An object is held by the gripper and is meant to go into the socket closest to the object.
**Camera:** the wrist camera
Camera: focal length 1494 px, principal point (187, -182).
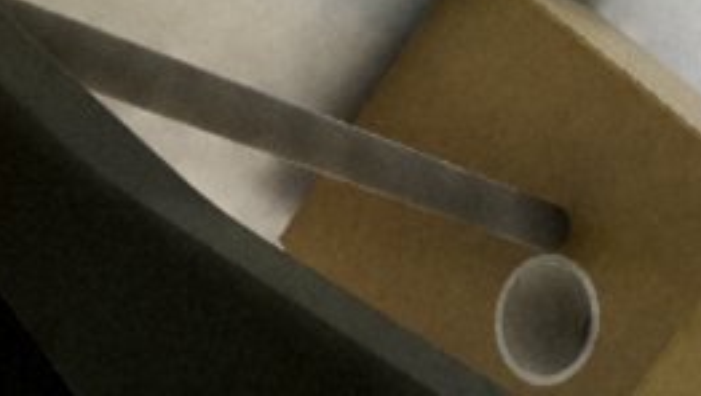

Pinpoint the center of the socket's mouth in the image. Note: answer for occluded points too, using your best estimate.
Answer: (545, 318)
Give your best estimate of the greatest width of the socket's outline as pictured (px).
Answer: 114 px
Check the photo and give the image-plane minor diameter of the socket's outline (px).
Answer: 89 px
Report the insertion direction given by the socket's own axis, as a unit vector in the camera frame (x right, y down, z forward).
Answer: [0.75, 0.38, 0.54]
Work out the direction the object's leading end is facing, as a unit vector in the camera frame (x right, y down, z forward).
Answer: [0.74, 0.38, 0.55]
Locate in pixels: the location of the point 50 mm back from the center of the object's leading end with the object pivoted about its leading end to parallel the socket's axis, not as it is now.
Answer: (125, 69)
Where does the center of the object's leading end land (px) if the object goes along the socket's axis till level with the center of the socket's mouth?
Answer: (553, 229)
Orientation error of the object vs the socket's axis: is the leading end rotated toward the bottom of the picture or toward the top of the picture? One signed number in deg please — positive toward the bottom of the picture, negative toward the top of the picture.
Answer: -0.2
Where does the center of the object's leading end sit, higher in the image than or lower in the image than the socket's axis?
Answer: higher
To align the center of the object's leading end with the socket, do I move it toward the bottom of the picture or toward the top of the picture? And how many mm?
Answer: down, 7.7 mm
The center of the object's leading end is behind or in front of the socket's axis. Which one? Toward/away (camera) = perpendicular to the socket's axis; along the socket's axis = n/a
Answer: behind
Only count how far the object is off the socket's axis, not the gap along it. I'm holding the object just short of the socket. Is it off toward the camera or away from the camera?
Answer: It's off away from the camera.
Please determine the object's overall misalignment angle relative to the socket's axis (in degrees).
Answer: 1.0°
